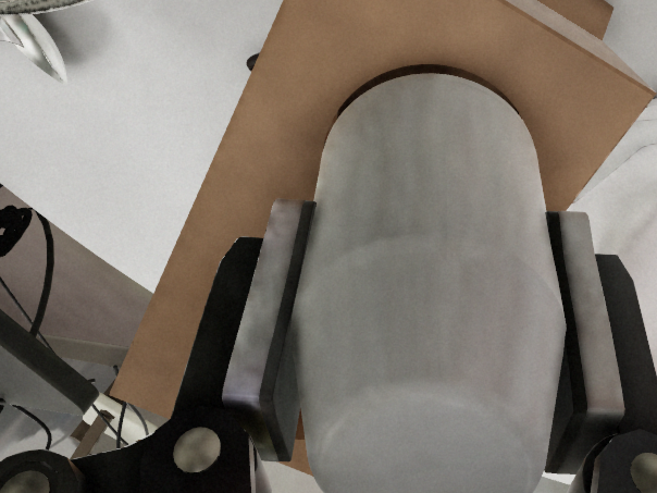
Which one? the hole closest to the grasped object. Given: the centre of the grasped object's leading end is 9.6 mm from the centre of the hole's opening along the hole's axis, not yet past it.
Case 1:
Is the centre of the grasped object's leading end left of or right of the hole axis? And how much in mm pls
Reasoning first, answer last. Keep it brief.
Leading end at (428, 176), hole at (427, 169)
Gap along the axis ≈ 9.6 mm
Pushed straight in, it lands at (429, 158)
Its miss has a component of 1.8 px right
Scale that way ≈ 4.52 px/mm
Offset = 1.8 / 4.52 = 0.4 mm
Answer: 0.4 mm right
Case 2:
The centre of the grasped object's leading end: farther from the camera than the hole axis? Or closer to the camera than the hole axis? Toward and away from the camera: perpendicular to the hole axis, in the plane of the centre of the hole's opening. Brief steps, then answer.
Leading end at (428, 176), hole at (427, 169)
Gap along the axis ≈ 9.6 mm
Pushed straight in, it lands at (429, 158)
Its miss has a component of 10.8 px closer to the camera
Scale that way ≈ 4.18 px/mm
Offset = 10.8 / 4.18 = 2.6 mm
Answer: Closer
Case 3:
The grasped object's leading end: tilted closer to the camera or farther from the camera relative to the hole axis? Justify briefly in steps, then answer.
If it were straight, the grasped object would be seen about 24° from end-on
It's seen about 29° from end-on
Its rear end leans 29 - 24 = 5° farther from the camera, so its leading end points closer to the camera
Answer: Closer
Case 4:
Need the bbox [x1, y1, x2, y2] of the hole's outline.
[322, 64, 532, 258]
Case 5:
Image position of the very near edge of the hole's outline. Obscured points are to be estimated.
(428, 64)
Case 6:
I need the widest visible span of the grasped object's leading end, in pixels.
215
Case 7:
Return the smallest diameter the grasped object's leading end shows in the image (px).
189
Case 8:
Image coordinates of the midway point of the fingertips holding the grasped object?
(428, 228)
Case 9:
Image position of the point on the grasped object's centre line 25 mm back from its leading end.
(428, 245)
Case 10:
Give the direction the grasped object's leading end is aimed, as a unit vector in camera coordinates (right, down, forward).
[0.03, -0.55, 0.83]
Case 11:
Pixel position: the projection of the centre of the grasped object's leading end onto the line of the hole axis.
(426, 187)
